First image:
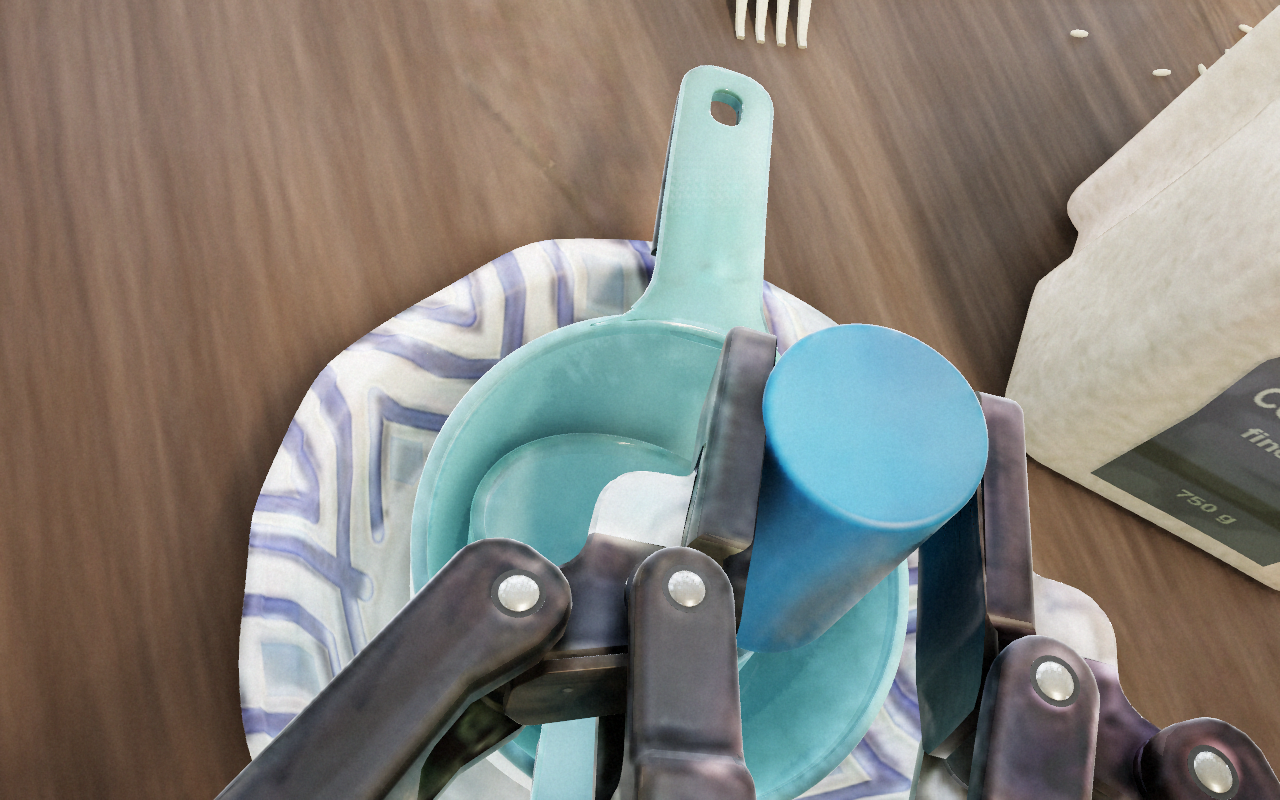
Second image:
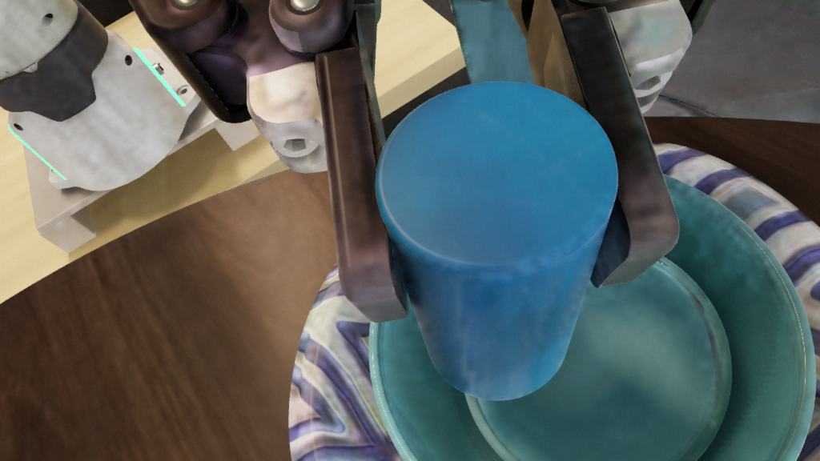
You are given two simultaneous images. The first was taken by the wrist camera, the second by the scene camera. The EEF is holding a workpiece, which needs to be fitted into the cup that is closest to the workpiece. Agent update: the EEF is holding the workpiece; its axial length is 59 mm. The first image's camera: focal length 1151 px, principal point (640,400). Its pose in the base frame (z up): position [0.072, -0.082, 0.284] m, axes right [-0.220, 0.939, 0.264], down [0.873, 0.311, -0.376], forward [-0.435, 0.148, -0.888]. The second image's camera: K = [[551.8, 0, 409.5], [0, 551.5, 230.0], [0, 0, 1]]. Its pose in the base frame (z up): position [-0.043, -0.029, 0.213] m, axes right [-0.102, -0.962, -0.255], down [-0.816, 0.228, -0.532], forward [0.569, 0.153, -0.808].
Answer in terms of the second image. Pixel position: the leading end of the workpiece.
(495,331)
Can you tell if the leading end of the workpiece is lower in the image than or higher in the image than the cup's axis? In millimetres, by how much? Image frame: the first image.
lower, 3 mm
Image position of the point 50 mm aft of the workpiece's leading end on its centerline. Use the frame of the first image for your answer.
(857,449)
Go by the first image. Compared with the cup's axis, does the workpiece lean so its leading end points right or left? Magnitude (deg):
right, 5°
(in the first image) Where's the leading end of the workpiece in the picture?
(761,569)
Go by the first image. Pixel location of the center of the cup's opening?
(676,548)
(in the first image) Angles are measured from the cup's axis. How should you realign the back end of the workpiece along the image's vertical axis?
Tilt it down
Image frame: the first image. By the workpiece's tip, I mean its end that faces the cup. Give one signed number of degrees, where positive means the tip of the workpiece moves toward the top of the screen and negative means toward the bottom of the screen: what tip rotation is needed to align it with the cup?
5
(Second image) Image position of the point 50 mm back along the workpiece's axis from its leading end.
(491,206)
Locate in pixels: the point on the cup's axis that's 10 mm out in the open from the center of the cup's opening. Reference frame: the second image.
(563,301)
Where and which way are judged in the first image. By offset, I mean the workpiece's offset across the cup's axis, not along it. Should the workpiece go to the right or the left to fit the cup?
It should go to the left.
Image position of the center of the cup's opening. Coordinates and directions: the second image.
(565,321)
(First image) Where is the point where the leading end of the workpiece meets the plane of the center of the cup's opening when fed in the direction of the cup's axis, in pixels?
(756,572)
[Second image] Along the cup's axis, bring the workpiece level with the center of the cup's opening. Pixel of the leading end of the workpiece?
(496,335)
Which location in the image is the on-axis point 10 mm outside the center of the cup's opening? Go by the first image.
(694,532)
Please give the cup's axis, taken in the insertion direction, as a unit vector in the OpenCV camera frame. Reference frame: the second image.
[0.25, 0.53, 0.81]
